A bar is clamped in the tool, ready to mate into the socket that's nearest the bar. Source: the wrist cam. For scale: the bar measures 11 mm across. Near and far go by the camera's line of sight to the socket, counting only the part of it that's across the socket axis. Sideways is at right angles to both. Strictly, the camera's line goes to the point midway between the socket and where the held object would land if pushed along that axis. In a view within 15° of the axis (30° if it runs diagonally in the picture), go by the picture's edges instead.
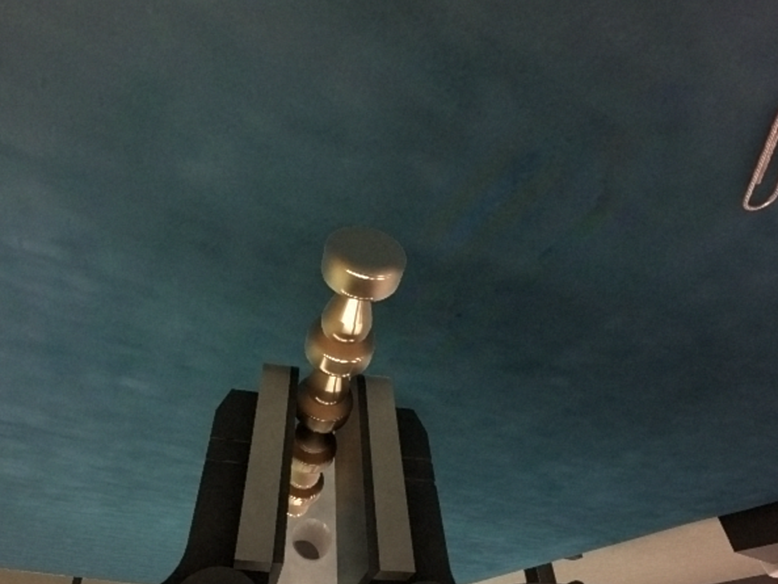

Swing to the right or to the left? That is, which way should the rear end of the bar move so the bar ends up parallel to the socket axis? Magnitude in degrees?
2 deg right
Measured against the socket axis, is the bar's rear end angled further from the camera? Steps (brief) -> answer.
Leading end at (293, 506)
50 mm back along its center line: (327, 388)
If it were straight, that would be at (328, 405)
The difference has a component of 15.7 px further from the camera
At about 4.67 px/mm, that's 15.7 / 4.67 = 3.4 mm
Its rear end leans asin(3.4 / 50) = 4° that way, so its leading end points nearer to the camera
=> yes
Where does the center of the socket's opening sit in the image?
(312, 538)
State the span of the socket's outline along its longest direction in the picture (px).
42
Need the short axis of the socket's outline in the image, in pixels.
40
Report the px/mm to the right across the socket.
3.4
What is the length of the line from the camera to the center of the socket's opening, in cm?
14.9 cm
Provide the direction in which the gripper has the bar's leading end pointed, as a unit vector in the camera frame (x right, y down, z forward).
[-0.16, 0.63, 0.76]
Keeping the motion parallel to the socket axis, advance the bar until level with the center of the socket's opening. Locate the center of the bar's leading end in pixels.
(284, 532)
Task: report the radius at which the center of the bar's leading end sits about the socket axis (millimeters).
8.5
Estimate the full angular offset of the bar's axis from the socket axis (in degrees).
4
